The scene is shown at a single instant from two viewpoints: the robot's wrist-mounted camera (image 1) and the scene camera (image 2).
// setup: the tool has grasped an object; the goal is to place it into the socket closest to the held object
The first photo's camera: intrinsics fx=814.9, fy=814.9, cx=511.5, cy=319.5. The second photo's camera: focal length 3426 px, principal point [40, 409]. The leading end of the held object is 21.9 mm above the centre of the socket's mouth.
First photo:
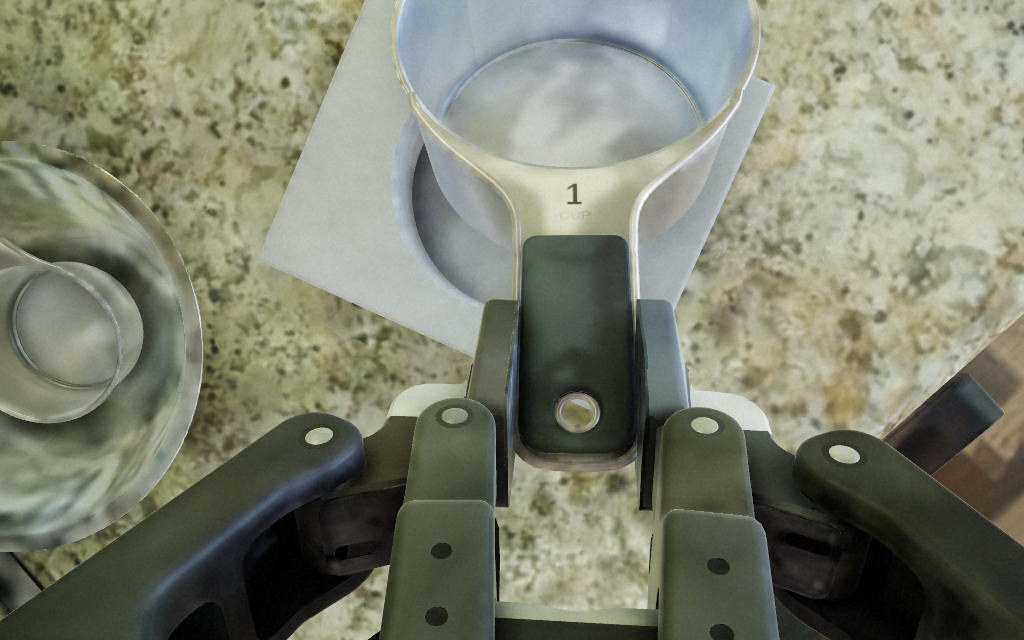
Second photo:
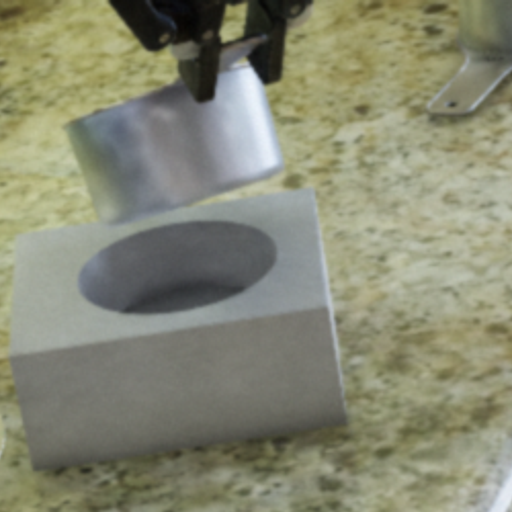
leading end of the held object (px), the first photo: [570, 142]
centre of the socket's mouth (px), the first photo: [521, 182]
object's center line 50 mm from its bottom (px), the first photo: [573, 7]
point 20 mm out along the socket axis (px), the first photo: [516, 172]
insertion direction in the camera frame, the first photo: [0.09, -0.03, 1.00]
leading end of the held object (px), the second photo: [194, 200]
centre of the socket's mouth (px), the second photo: [177, 266]
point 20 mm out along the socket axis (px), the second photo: [169, 223]
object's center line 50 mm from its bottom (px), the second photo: [157, 86]
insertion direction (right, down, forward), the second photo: [0.18, 0.87, 0.46]
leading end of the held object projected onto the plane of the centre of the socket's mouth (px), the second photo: [202, 247]
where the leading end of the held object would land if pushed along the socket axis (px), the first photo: [571, 155]
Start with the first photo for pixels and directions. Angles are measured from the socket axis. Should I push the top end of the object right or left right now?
Left
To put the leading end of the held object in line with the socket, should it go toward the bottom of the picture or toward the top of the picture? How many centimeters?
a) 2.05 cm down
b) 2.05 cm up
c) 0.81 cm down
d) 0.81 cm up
c
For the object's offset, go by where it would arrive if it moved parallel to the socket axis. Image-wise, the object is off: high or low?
High
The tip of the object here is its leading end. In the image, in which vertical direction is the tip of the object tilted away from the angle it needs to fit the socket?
Down
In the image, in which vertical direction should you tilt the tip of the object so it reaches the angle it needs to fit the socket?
Up
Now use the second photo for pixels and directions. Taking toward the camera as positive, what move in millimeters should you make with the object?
13.2 mm
